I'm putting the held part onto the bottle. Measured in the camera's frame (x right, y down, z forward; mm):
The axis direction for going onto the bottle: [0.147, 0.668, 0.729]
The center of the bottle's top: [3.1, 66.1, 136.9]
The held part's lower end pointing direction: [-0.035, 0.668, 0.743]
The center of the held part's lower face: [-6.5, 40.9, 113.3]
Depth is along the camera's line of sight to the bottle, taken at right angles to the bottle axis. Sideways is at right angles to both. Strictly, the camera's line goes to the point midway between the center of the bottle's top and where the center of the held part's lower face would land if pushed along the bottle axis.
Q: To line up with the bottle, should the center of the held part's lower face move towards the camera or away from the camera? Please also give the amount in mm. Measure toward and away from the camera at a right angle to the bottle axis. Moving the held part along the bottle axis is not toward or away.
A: Towards, 4.2 mm

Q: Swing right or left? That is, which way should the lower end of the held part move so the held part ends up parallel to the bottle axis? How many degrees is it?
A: Right, 9.3 degrees

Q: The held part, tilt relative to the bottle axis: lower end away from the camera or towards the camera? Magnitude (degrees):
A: Away, 4.9 degrees

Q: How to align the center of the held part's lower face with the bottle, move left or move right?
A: Right
